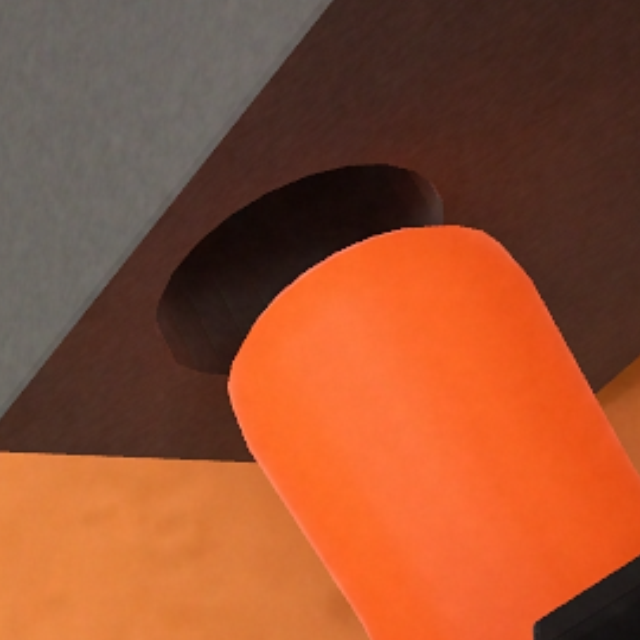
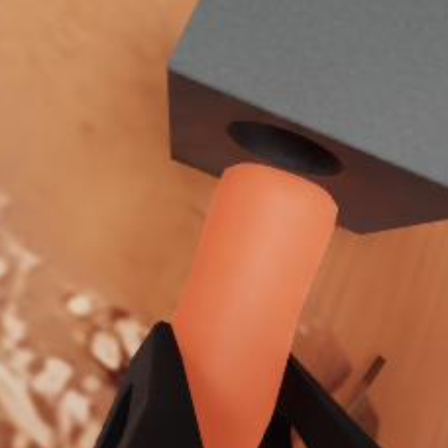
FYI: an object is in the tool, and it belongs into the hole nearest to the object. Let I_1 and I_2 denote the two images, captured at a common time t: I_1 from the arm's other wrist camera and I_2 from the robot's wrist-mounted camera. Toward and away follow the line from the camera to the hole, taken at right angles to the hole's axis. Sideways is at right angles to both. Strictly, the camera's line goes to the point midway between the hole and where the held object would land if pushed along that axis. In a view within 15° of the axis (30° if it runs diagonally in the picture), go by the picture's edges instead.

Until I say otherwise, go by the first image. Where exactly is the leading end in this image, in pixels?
(360, 318)
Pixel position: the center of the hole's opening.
(301, 276)
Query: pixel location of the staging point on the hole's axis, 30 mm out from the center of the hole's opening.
(423, 499)
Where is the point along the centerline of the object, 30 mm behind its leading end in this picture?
(498, 550)
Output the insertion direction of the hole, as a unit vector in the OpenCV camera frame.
[-0.37, -0.78, 0.50]
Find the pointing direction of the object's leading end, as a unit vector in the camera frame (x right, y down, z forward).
[-0.38, -0.77, 0.52]
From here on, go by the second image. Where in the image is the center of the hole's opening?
(283, 150)
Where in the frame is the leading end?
(282, 183)
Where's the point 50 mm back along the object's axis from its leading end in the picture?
(218, 371)
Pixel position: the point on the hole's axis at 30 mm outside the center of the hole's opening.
(244, 253)
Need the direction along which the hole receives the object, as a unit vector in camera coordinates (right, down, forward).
[0.34, -0.89, 0.31]
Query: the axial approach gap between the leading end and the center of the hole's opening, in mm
9 mm
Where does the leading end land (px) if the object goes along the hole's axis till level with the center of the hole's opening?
(293, 155)
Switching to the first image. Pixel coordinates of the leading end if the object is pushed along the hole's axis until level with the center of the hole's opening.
(326, 258)
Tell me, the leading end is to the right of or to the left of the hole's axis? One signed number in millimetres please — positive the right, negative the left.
+3
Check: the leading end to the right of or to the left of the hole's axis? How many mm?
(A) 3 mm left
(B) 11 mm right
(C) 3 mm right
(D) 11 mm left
C
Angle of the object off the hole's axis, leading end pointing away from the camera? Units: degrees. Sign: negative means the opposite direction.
+1
